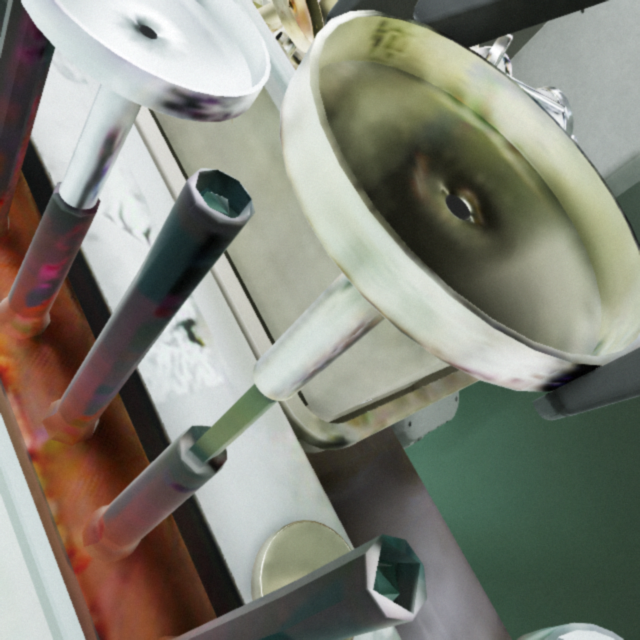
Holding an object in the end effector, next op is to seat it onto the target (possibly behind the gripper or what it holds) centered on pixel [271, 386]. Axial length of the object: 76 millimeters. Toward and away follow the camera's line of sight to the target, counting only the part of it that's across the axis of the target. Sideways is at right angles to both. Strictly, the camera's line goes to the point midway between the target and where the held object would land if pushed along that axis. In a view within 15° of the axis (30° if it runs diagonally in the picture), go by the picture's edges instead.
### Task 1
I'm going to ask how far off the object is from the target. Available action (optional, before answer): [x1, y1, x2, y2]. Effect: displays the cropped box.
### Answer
[210, 310, 360, 460]
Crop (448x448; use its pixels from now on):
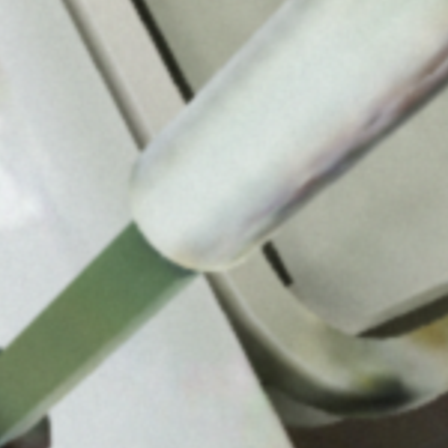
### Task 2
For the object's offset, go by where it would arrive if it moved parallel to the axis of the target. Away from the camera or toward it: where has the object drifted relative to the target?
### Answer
Toward it
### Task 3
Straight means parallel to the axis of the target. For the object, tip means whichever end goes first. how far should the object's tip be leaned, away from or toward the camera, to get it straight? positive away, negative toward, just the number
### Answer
-6°
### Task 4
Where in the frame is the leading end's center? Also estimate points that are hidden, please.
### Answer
[197, 201]
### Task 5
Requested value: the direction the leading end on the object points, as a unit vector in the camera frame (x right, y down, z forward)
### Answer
[-0.50, 0.49, 0.72]
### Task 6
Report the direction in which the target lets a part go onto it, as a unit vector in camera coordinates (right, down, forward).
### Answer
[-0.56, 0.51, 0.65]
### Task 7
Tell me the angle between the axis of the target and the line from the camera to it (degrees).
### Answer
41
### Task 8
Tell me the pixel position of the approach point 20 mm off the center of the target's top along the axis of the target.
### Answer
[313, 119]
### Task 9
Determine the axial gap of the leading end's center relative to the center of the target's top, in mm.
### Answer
6.2
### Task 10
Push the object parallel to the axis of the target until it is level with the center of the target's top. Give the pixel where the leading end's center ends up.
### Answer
[159, 234]
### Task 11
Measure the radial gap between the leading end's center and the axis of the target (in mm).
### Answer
2.7
